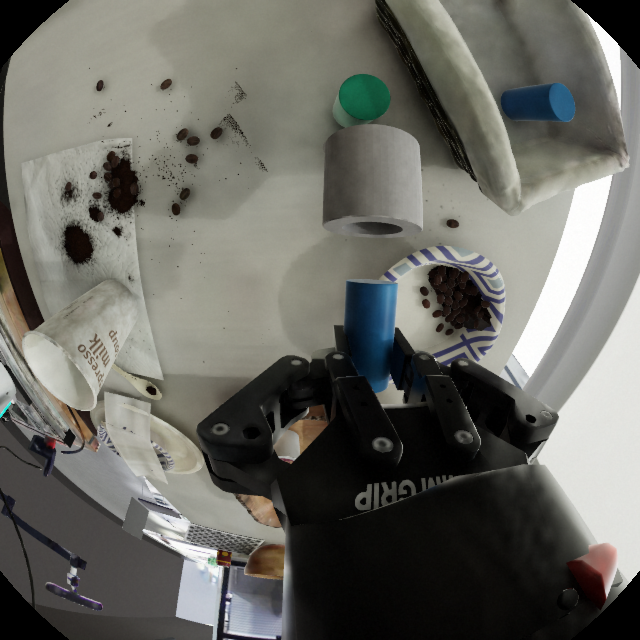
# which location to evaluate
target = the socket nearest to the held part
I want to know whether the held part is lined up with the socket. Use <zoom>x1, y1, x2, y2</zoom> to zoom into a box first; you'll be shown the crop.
<zoom>260, 200, 510, 450</zoom>
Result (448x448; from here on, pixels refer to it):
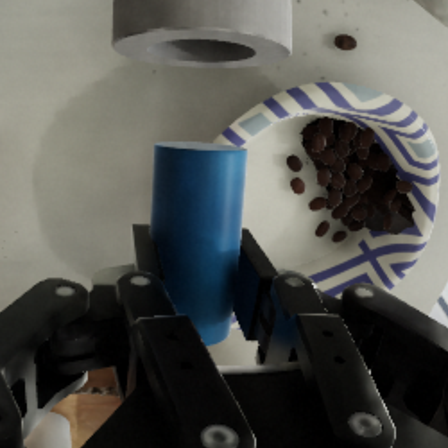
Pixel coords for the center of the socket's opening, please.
[201, 51]
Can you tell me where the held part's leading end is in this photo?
[200, 145]
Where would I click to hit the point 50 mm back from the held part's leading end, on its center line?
[190, 300]
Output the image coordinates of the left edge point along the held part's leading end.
[153, 143]
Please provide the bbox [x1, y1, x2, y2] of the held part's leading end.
[153, 141, 247, 151]
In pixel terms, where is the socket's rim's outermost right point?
[255, 54]
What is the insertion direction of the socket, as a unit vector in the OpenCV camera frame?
[0.03, -0.99, -0.12]
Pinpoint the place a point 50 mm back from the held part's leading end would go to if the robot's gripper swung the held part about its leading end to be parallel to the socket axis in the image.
[191, 305]
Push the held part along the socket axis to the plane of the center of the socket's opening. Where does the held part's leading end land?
[203, 54]
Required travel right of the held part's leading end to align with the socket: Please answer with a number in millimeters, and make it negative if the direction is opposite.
-0.4
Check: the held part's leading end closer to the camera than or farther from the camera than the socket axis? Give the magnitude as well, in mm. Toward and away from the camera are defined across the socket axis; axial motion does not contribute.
Can't tell exactly from this view: probably between 5.0 mm closer and 7.0 mm farther. A closer look or another angle would help.
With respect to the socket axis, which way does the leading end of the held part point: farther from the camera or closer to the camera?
Closer
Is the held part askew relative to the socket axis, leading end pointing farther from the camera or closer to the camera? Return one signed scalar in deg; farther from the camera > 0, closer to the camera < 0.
-6
